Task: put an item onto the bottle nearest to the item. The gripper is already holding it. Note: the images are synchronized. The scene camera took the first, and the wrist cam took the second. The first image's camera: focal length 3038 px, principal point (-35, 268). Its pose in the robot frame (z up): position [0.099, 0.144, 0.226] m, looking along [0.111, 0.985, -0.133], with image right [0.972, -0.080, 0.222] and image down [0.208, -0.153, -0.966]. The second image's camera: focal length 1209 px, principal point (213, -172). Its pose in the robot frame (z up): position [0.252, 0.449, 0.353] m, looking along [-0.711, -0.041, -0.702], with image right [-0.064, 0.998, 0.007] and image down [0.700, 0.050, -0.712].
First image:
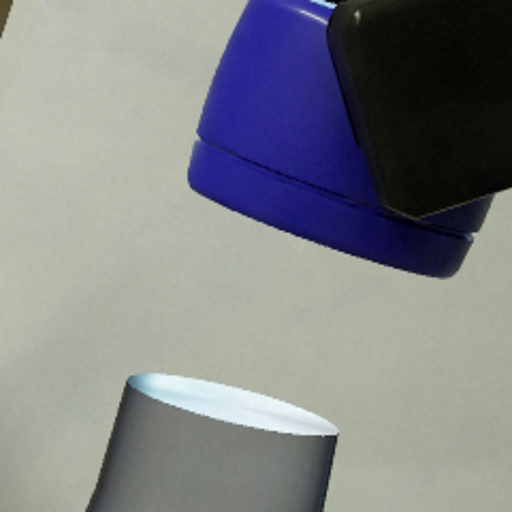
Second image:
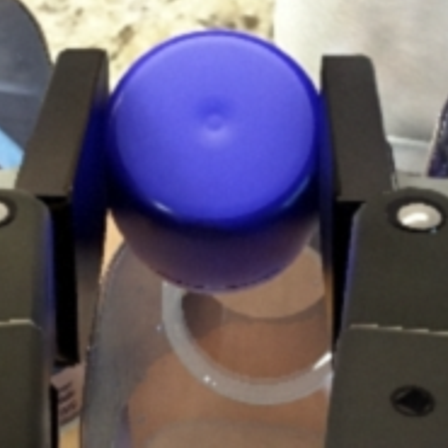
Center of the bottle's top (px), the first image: (232, 403)
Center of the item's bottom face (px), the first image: (319, 231)
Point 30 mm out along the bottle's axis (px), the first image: (300, 125)
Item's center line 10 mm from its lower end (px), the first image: (352, 138)
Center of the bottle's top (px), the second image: (266, 245)
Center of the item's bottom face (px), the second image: (217, 192)
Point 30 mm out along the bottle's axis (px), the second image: (275, 141)
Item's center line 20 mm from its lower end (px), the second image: (214, 128)
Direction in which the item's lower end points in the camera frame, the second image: [0.02, 0.64, 0.77]
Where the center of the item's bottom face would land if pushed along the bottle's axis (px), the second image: (215, 259)
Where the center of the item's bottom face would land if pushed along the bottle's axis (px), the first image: (271, 424)

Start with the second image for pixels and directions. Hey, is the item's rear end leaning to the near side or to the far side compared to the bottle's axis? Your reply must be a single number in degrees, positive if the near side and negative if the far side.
6

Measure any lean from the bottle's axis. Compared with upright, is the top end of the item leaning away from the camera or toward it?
toward

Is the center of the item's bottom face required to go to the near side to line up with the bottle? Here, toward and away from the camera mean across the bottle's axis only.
No

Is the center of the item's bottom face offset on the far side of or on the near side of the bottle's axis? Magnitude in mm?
Near side, 3 mm

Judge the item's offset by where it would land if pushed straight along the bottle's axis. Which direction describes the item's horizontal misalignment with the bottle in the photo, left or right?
Left

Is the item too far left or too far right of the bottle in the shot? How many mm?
Left, 8 mm

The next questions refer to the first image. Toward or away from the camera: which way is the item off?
Toward the camera

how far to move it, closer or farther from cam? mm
farther, 7 mm

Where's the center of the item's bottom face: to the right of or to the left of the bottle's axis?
Right
